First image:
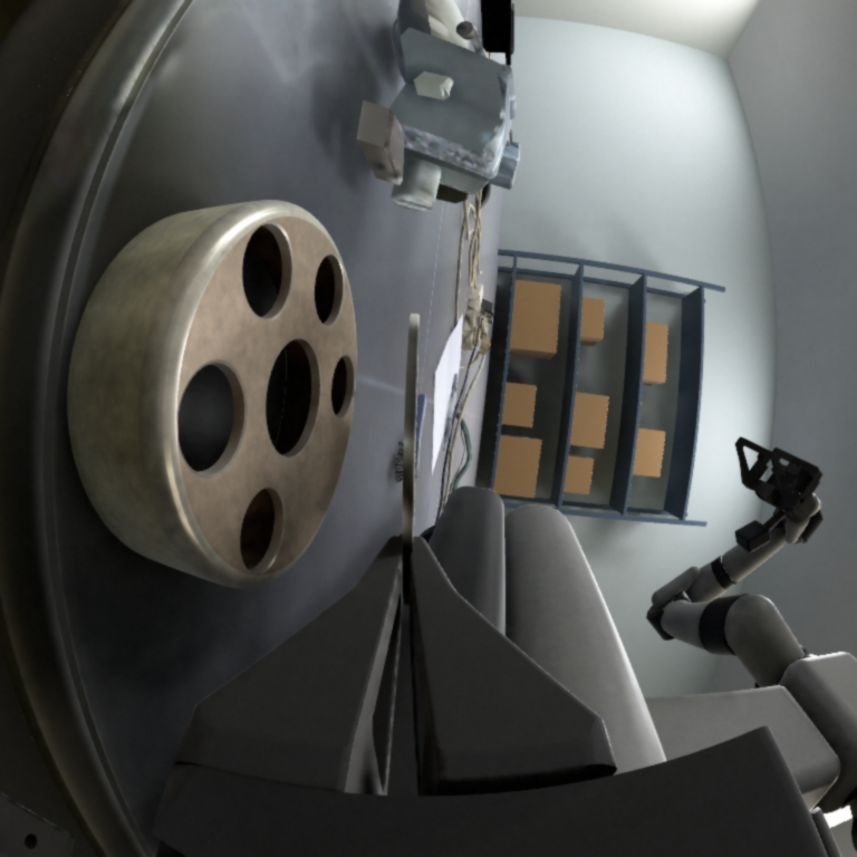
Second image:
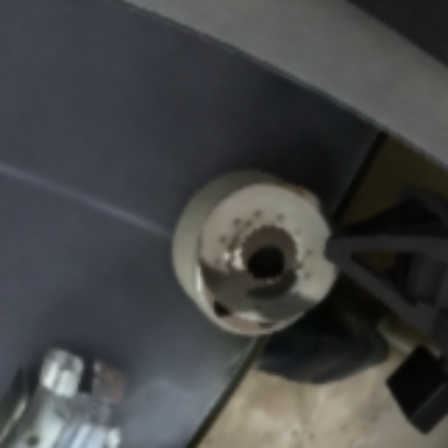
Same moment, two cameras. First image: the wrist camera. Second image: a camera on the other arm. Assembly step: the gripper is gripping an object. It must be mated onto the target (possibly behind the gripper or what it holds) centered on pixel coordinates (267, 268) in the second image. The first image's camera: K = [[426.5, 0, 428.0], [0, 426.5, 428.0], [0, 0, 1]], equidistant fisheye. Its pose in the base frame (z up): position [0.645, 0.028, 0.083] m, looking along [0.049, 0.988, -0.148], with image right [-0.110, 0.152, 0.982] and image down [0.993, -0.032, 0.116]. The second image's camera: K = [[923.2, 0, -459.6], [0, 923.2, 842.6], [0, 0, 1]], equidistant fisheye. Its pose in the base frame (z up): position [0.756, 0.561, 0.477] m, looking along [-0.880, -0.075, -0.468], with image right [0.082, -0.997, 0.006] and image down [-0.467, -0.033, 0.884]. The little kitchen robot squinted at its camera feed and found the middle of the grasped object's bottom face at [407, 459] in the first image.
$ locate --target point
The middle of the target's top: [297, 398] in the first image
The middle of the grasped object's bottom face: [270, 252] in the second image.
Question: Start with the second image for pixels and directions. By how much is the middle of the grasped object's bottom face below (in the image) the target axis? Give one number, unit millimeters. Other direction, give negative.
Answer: -9
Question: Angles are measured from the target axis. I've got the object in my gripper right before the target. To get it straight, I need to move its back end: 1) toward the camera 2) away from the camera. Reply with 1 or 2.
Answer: 2
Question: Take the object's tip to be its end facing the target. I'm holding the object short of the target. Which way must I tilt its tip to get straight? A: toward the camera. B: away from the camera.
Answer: A
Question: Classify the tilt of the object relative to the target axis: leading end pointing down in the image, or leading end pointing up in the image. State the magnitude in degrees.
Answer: up, 7°
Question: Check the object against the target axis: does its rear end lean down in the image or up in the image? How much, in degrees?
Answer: down, 7°
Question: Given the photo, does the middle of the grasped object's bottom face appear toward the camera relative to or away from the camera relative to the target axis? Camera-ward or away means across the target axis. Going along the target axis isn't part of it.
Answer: toward
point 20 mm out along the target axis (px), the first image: [367, 405]
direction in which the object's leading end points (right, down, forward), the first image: [-1.00, -0.02, -0.03]
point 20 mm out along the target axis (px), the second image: [285, 285]
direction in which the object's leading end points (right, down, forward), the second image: [0.18, -0.90, 0.40]
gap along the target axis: 26 mm
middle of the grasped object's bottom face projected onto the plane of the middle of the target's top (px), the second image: [245, 230]
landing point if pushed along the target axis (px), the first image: [331, 448]
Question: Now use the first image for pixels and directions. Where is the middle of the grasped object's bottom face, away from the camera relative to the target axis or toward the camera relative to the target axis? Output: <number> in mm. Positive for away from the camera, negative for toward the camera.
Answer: 30
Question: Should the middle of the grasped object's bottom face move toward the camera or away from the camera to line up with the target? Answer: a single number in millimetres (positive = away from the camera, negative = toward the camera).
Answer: -30
